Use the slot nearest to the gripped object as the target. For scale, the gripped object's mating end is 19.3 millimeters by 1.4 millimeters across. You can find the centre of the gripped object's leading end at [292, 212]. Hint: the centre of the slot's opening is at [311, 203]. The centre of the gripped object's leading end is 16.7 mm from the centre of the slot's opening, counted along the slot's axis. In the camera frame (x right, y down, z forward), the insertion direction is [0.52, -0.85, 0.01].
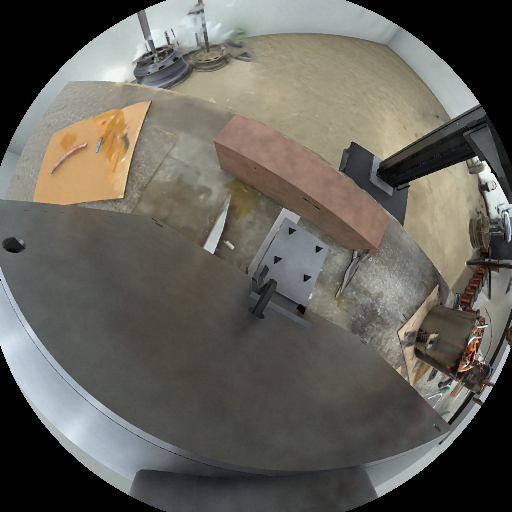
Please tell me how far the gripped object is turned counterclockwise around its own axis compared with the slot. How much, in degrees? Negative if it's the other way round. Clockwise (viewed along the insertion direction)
17

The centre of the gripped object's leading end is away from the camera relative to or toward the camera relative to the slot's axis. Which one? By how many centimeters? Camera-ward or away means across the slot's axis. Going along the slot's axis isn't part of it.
Hard to tell from this view: probably between 0.40 cm toward and 0.60 cm away. A closer look or another angle would help.

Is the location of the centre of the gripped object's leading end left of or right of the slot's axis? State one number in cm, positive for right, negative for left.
-1.17

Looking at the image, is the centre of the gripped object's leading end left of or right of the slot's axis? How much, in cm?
Left, 1.17 cm

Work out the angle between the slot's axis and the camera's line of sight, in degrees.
67°

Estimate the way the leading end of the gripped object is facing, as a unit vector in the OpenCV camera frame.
[0.52, -0.85, -0.02]

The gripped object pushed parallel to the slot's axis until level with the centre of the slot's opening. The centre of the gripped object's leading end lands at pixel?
[300, 198]

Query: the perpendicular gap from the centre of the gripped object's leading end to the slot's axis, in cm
1.19 cm
